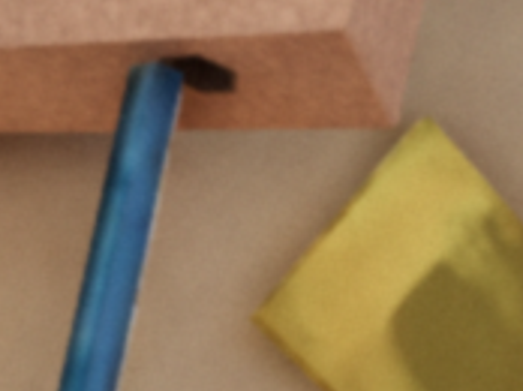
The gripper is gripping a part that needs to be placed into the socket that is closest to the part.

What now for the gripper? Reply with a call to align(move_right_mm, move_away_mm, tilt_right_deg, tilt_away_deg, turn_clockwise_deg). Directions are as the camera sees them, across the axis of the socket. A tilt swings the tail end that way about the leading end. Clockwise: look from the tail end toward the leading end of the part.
align(5.2, -1.9, -1, 4, 0)
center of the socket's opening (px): [200, 74]
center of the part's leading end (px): [159, 74]
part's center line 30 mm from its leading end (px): [112, 290]
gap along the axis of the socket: 0.4 mm
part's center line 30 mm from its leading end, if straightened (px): [105, 294]
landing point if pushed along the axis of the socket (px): [159, 71]
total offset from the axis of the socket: 5.5 mm
